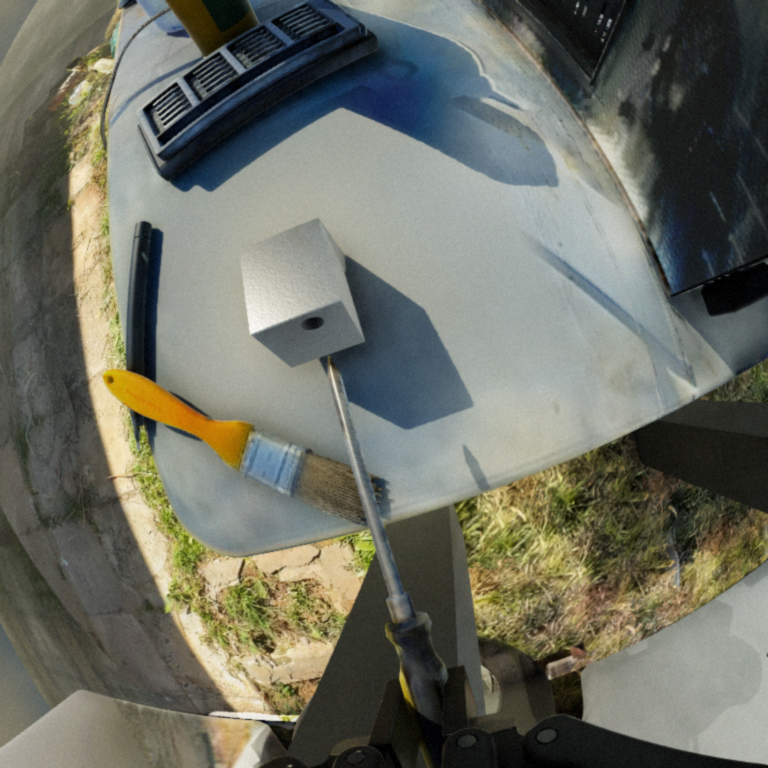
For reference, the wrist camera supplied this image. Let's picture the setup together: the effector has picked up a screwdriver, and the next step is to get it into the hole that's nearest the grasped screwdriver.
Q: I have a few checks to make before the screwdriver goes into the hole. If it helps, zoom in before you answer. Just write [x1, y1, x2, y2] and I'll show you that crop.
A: [210, 240, 410, 440]
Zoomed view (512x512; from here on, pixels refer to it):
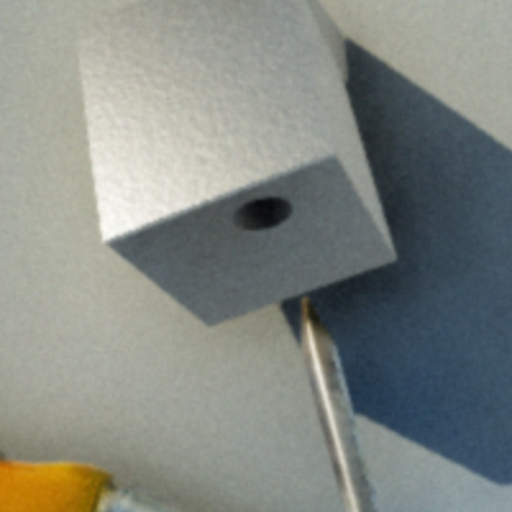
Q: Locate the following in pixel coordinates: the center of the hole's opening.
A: (262, 214)
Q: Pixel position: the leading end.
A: (305, 298)
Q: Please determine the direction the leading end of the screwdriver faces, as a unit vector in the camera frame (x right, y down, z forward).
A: [-0.27, -0.92, 0.30]
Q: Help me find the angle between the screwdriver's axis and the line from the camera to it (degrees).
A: 67 degrees
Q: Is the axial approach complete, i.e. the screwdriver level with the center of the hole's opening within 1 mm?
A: no
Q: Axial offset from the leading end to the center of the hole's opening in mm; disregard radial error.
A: 16.3 mm
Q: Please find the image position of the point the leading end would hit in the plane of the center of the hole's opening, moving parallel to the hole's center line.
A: (280, 199)
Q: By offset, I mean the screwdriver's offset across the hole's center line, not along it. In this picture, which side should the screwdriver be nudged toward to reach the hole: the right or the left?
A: It should be nudged toward the left.
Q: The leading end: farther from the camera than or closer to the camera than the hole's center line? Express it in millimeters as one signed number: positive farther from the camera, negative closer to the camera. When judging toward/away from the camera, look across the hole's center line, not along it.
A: -2.9
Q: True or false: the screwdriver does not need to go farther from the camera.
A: False
